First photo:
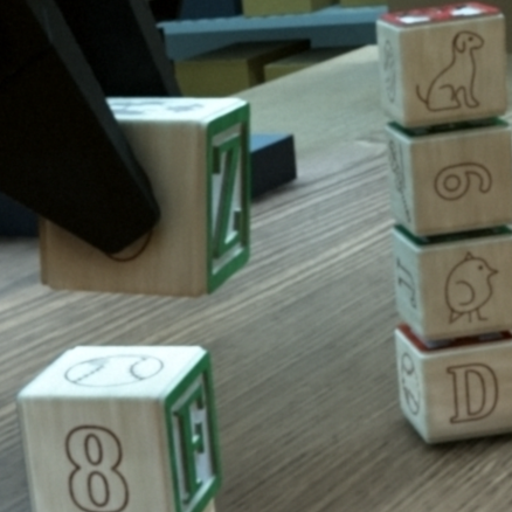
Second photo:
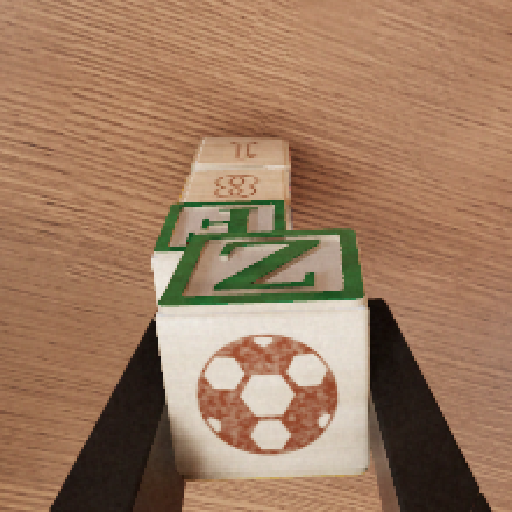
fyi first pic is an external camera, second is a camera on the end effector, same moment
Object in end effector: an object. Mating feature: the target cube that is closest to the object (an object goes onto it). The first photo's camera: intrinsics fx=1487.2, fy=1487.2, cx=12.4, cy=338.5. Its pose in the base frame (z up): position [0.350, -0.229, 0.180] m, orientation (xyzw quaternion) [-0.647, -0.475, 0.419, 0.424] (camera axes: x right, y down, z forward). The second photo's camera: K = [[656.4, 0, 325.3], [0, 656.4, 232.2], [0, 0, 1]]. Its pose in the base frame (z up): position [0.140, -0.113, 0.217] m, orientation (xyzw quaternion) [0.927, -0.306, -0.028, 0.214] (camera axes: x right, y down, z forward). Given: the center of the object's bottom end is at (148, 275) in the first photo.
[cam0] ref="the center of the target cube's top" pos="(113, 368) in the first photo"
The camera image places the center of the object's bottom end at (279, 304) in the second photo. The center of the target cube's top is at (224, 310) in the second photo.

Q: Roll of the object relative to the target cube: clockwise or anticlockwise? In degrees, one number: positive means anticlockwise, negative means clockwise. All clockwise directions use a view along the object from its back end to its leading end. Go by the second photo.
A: 1.3
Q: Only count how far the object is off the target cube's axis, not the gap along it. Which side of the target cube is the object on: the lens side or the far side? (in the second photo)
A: the lens side
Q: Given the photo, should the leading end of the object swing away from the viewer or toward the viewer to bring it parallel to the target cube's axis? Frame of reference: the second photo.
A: Toward
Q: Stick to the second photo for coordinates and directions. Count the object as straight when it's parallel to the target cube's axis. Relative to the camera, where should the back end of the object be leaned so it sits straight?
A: Away from the camera
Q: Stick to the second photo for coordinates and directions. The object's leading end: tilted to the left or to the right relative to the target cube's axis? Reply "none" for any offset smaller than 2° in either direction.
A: Right
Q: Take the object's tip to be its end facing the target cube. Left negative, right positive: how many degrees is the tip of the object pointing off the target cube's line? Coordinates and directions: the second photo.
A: 4.4°
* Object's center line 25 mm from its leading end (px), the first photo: (146, 134)
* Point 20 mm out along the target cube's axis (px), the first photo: (101, 269)
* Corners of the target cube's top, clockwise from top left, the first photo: (12, 395), (70, 344), (210, 343), (163, 397)
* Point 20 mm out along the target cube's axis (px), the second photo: (218, 363)
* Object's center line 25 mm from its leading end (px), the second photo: (269, 379)
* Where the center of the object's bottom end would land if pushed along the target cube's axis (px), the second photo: (277, 252)
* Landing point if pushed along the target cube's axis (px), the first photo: (162, 392)
